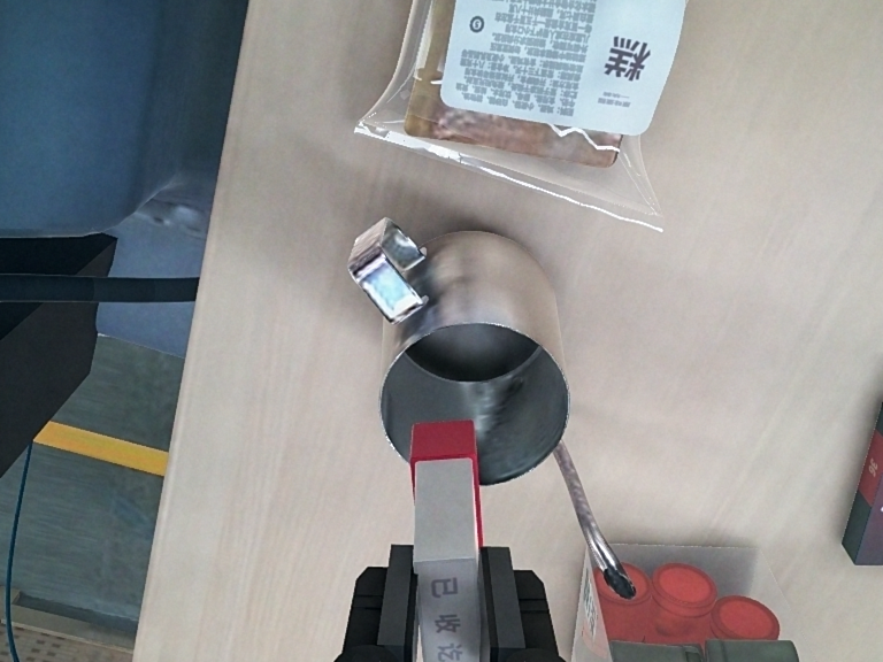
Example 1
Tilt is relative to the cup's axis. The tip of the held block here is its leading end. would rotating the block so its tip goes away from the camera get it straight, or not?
no
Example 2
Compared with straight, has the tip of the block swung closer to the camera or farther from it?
farther
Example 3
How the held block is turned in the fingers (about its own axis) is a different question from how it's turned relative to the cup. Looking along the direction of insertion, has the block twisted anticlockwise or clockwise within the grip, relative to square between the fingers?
anticlockwise
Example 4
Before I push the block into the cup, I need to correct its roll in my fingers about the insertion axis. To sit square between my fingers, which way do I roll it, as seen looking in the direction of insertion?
Clockwise
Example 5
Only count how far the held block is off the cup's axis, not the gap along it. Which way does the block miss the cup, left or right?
left
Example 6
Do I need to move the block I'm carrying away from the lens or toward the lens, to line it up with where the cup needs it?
I need to move it toward the lens.
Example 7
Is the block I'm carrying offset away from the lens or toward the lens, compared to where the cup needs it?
It's offset away from the lens.
